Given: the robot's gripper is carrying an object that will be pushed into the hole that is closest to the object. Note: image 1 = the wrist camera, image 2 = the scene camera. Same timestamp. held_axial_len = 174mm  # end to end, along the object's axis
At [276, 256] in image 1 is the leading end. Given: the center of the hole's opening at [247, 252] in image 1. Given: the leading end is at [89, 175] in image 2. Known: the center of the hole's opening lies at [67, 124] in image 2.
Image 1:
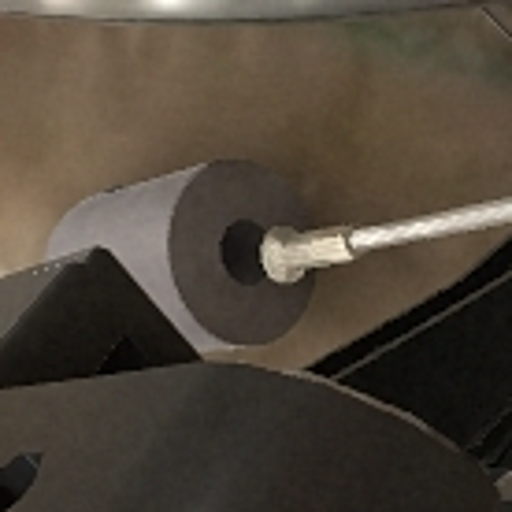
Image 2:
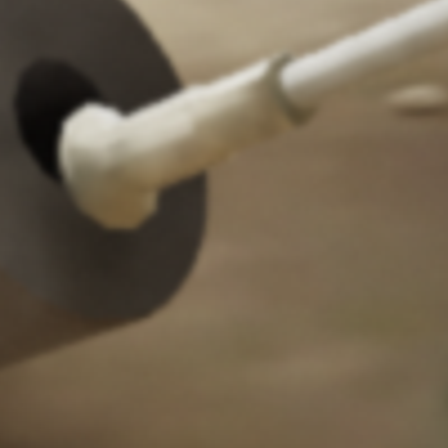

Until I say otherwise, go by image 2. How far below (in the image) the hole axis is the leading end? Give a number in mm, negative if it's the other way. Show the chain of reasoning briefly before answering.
Leading end at [89, 175], hole at [67, 124]
Gap along the axis ≈ 1.7 mm
Pushed straight in, it lands at [72, 183]
Its miss has a component of 55.4 px toward the bottom of the picture
Scale that way ≈ 13.7 px/mm
Offset = 55.4 / 13.7 = 4.0 mm
Final answer: 4.0
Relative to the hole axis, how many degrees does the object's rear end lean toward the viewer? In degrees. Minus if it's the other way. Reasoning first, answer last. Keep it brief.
If it were straight, the object would be seen about 50° from end-on
It's seen about 51° from end-on
Its rear end leans 51 - 50 = 1° away from the viewer, so its leading end points toward the viewer
Final answer: -1
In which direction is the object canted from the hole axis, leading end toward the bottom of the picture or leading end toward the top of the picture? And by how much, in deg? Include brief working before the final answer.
Leading end at [89, 175]
20 mm back along its center line: [314, 79]
If it were straight, that would be at [310, 78]
The difference has a component of 2.2 px toward the bottom of the picture
At about 15.63 px/mm, that's 2.2 / 15.63 = 0.1 mm
Its rear end leans asin(0.1 / 20) = 0° that way
Final answer: 0°
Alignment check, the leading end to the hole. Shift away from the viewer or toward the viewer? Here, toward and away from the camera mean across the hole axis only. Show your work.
Image 2: leading end at [89, 175], hole at [67, 124]
Image 1: leading end at [276, 256], hole at [247, 252]
Let g be the gap along the axis, d the offset away from image 2's camera, and s the offset downward in image 2
s ≈ 4.0 mm
In image 2 it looks -0.2 mm out along the axis: 0.77 g + 0.64 d - 0.01 s = -0.2
In image 1 it looks 1.5 mm across the axis (down is positive): -0.98 d - 0.19 s = 1.5
Solving: g = 1.7 mm, d = -2.3 mm
Final answer: away
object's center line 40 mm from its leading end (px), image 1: [470, 218]
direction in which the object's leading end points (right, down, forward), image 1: [-0.65, 0.20, 0.73]
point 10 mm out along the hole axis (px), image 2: [167, 77]
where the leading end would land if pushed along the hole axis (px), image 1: [269, 257]
